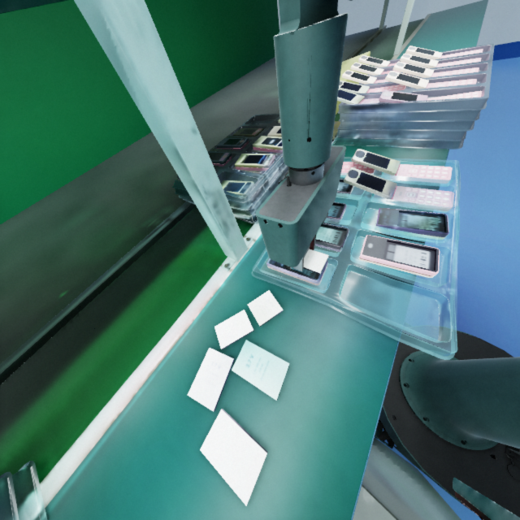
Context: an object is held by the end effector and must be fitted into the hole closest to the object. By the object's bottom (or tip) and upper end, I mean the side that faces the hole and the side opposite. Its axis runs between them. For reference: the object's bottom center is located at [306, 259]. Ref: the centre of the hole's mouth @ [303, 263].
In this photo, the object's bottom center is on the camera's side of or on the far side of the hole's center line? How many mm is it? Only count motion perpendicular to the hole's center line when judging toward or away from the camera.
Can't tell exactly from this view: probably between 3 mm to the camera's side and 7 mm to the far side. I'd look again from closer, or from another side.

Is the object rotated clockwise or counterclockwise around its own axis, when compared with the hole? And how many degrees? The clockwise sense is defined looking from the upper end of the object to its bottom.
Clockwise, 2°

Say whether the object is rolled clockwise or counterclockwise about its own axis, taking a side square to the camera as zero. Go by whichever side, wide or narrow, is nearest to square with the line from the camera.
Clockwise
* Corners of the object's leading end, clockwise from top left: [294, 245], [328, 256], [320, 274], [284, 261]
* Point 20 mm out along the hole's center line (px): [303, 257]
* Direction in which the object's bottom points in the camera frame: [0.20, 0.58, 0.79]

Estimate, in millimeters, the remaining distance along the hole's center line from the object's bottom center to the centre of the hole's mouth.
Unclear at this size: roughly 0 to 34 mm. A closer look would help.
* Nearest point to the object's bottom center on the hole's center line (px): [303, 261]
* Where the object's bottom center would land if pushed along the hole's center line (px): [306, 261]
